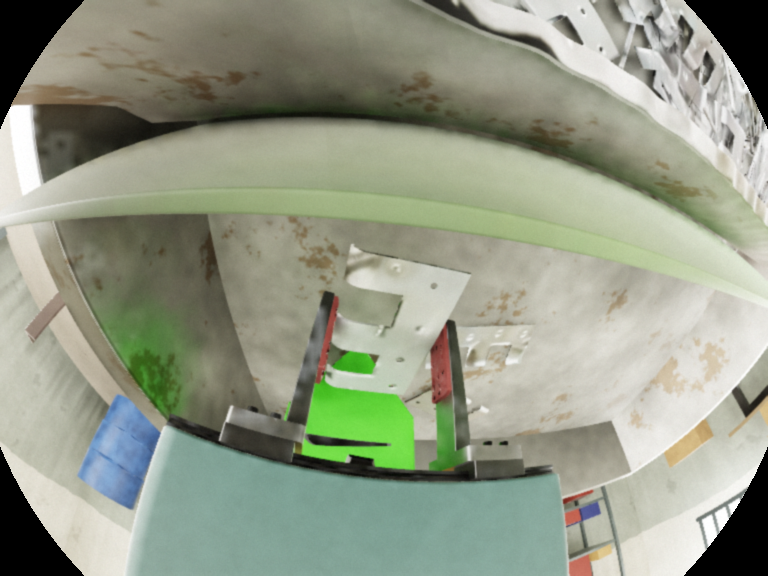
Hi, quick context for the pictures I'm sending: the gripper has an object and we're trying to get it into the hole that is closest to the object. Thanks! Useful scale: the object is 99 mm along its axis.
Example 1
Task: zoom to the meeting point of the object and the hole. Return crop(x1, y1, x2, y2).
crop(170, 140, 520, 490)
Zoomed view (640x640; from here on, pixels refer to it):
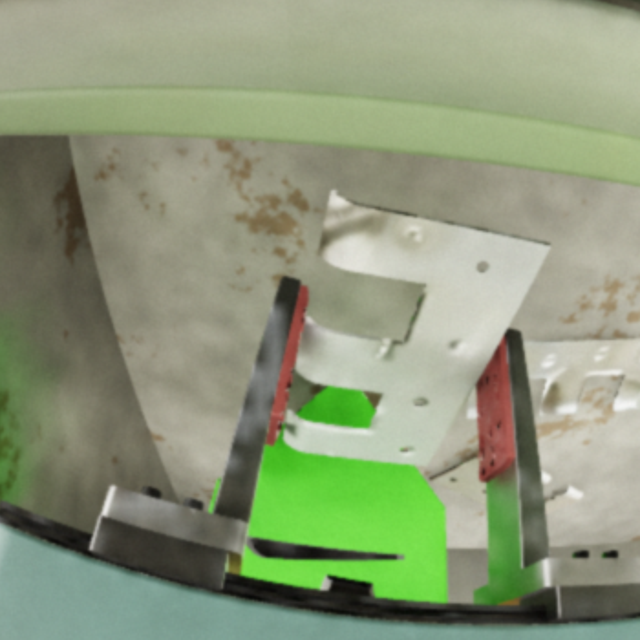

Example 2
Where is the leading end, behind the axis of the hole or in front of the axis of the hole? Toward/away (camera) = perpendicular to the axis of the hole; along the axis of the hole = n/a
behind

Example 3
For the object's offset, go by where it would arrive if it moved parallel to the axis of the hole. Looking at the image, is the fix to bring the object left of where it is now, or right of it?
The fix is to bring it left.

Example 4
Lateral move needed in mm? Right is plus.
-8.6 mm

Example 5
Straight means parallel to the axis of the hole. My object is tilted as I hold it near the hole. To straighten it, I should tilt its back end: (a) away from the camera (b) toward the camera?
a

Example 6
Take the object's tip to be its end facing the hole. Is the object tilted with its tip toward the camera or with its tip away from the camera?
It's tilted 2° with its tip away from the camera.

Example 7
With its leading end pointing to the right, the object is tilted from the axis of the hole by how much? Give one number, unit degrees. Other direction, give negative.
-8

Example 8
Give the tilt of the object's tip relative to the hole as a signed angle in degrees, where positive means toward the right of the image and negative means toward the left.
-8°
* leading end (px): (355, 456)
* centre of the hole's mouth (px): (322, 556)
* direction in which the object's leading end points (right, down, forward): [-0.25, 0.76, 0.60]
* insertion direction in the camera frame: [-0.12, 0.80, 0.58]
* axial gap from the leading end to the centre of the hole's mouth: 32.1 mm
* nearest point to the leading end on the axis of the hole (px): (324, 519)
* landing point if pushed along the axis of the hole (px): (350, 500)
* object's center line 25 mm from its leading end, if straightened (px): (361, 413)
